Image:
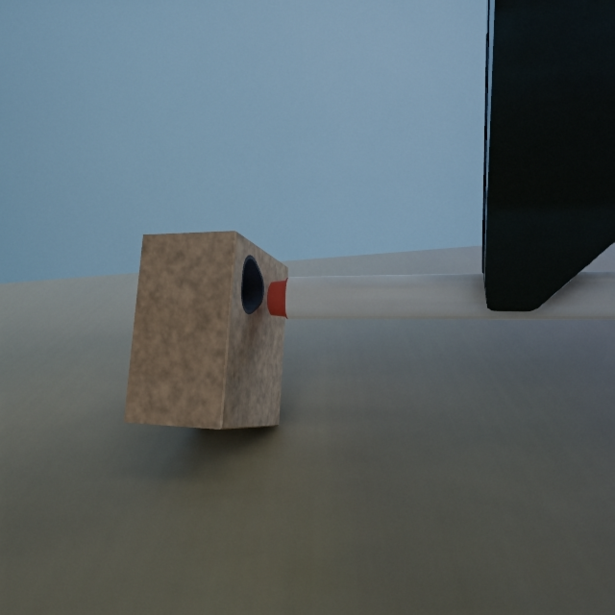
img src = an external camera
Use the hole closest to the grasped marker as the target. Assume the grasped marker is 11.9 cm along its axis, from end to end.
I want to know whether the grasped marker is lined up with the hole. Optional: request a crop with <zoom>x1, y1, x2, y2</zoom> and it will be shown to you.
<zoom>230, 190, 440, 400</zoom>
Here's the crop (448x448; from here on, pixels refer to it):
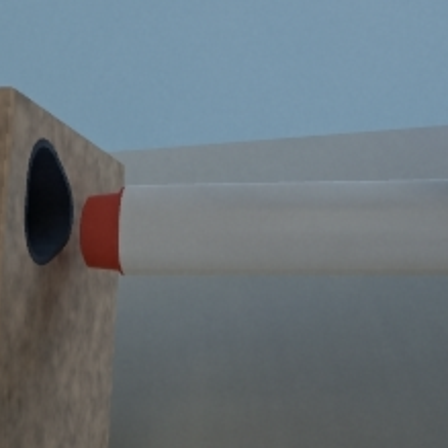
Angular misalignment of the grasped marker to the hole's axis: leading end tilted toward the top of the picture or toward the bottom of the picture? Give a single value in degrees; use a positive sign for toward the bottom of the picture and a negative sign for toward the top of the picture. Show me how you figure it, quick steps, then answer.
Leading end at (88,232)
30 mm back along its center line: (302,231)
If it were straight, that would be at (300,232)
The difference has a component of 1.0 px toward the top of the picture
At about 7.59 px/mm, that's 1.0 / 7.59 = 0.1 mm
Its rear end leans asin(0.1 / 30) = 0° that way
Answer: 0
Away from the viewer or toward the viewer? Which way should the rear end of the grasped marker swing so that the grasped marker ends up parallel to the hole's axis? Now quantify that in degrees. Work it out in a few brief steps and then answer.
If it were straight, the grasped marker would be seen about 69° from end-on
It's seen about 72° from end-on
Its rear end leans 72 - 69 = 3° away from the viewer, so its leading end points toward the viewer
Answer: Toward, 3°
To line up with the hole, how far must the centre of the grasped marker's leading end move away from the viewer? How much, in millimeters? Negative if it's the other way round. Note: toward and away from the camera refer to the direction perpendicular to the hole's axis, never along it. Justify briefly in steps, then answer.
Leading end at (88,232), hole at (48,204)
Gap along the axis ≈ 3.9 mm
Pushed straight in, it lands at (62,233)
Its miss has a component of 13.9 px away from the viewer
Scale that way ≈ 2.84 px/mm
Offset = 13.9 / 2.84 = 4.9 mm
Answer: -4.9
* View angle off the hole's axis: 67°
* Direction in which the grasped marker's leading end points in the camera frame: [-0.97, 0.00, 0.26]
